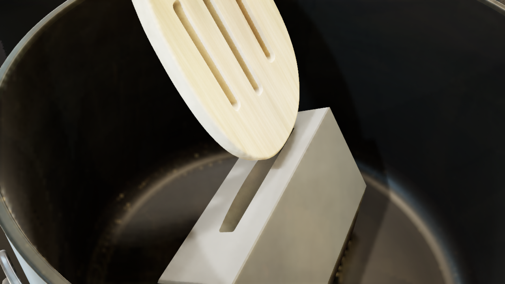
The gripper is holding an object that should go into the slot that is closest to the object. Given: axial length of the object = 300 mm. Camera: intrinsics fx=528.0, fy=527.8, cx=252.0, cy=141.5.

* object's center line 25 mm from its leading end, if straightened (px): (250, 83)

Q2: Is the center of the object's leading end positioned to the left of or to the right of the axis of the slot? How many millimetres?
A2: 13.8 mm right

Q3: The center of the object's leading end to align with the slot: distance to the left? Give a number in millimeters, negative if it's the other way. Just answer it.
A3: 13.8
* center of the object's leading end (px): (281, 141)
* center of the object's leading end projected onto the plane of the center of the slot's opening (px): (289, 155)
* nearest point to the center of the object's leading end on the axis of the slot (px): (248, 161)
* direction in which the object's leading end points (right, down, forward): [0.43, 0.77, 0.47]

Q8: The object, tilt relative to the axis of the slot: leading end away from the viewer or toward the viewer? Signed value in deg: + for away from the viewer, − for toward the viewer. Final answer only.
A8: 0
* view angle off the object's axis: 61 degrees

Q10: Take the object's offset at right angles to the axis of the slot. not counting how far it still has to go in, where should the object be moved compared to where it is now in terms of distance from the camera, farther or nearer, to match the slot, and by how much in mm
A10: nearer, 1.3 mm
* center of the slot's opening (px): (256, 175)

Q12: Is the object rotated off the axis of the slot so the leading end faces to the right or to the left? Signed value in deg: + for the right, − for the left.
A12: 0
